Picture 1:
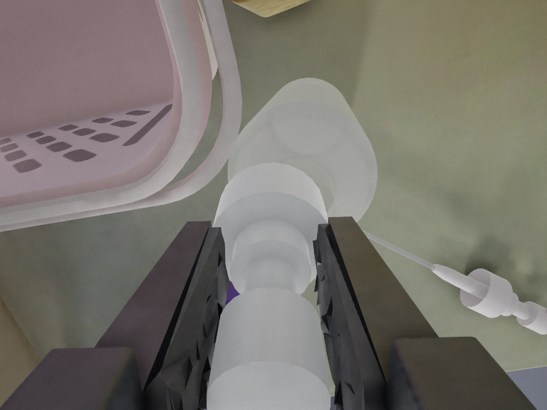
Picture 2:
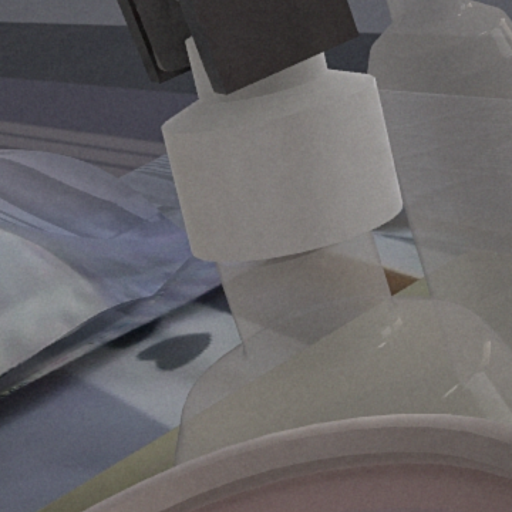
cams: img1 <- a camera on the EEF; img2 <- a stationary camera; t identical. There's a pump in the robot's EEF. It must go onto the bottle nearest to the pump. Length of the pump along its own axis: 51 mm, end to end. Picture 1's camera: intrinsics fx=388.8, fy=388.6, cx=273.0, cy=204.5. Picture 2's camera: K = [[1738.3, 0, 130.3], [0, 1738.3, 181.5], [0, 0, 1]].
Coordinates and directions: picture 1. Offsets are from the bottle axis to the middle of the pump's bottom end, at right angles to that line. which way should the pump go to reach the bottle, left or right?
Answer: right
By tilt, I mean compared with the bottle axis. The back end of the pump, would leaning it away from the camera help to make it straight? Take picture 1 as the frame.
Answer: No
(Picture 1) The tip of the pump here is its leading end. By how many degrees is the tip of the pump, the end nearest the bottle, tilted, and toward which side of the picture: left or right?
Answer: 6° to the left
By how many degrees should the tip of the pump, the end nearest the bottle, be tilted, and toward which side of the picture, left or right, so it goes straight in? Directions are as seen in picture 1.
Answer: 6° to the right
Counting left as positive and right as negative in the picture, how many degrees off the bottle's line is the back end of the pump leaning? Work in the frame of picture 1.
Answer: -6°
